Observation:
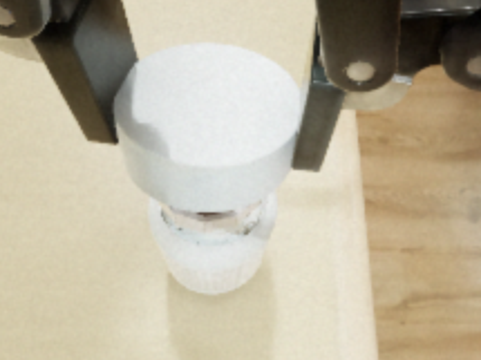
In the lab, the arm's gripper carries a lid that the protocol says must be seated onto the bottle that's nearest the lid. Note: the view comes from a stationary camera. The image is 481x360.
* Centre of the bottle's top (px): [211, 166]
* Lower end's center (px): [212, 142]
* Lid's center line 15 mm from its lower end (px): [213, 100]
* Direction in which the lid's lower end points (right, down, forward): [-0.19, 0.70, 0.69]
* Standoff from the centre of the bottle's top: 29.6 mm
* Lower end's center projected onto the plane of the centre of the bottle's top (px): [214, 185]
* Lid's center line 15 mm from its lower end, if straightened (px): [211, 112]

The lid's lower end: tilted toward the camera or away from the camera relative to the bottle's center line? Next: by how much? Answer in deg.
Toward, 14.8°

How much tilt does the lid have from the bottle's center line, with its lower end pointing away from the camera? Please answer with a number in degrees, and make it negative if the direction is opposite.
-14.8

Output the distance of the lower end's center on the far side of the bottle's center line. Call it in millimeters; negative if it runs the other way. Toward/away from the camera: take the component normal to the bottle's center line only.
-6.9

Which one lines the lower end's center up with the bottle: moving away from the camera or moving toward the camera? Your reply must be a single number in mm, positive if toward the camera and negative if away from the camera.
-6.9
